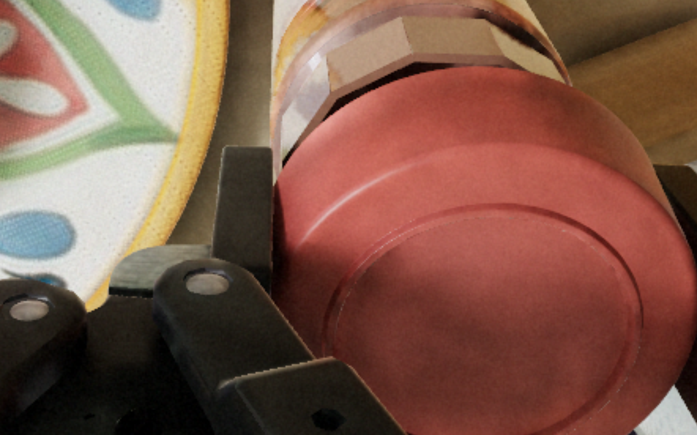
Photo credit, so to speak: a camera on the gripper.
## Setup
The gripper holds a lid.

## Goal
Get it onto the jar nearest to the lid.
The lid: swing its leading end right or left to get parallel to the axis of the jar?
left
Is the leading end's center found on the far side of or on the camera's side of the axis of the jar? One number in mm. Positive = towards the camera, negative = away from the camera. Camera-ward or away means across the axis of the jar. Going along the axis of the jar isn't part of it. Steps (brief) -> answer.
Leading end at [459, 246], jar at [441, 205]
Gap along the axis ≈ 11.7 mm
Pushed straight on, it lands at [447, 206]
Its miss has a component of 3.2 px away from the camera
Scale that way ≈ 5.83 px/mm
Offset = 3.2 / 5.83 = 0.5 mm
So: -0.5
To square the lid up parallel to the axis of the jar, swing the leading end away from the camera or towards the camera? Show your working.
If it were straight, the lid would be seen about 32° from end-on
It's seen about 36° from end-on
Its back end leans 36 - 32 = 4° away from the camera, so its leading end points towards the camera
So: away
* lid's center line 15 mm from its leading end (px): [476, 313]
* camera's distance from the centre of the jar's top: 17.1 cm
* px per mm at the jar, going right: 6.7
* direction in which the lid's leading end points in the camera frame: [0.01, -0.48, 0.88]
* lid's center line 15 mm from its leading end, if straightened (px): [478, 305]
